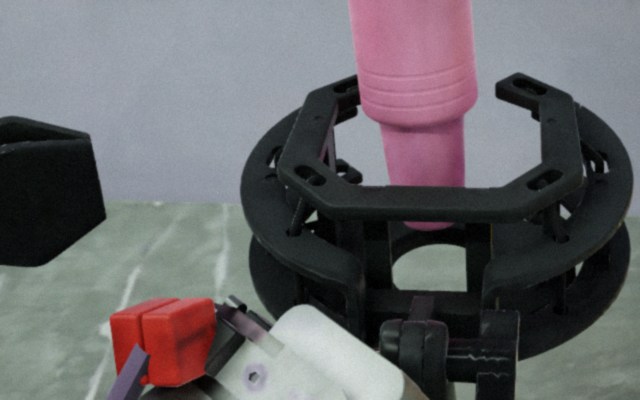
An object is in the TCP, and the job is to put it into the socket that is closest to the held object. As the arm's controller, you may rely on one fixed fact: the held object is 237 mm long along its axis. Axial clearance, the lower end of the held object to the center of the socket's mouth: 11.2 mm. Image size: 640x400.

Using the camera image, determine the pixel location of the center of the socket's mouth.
(438, 261)

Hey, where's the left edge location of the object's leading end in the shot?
(401, 221)

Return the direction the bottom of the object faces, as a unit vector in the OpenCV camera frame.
[0.12, 0.90, 0.43]

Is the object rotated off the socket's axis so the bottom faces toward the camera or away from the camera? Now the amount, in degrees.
10° toward

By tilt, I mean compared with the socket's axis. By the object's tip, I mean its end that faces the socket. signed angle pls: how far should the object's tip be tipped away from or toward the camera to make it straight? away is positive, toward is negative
+10°

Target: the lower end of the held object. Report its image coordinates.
(431, 219)

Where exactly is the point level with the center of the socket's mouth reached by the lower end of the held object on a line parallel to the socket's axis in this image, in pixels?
(432, 250)

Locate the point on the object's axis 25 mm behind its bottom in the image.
(423, 138)

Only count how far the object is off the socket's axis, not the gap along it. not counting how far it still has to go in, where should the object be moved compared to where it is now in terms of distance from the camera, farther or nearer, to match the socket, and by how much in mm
nearer, 4.9 mm

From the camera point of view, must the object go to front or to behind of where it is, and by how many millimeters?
To front, 4.9 mm

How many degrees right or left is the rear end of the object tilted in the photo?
4° left.

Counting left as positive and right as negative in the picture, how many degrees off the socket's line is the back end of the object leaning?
4°

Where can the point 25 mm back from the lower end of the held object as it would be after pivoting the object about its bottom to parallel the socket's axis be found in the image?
(429, 145)

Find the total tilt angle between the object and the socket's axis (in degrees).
10
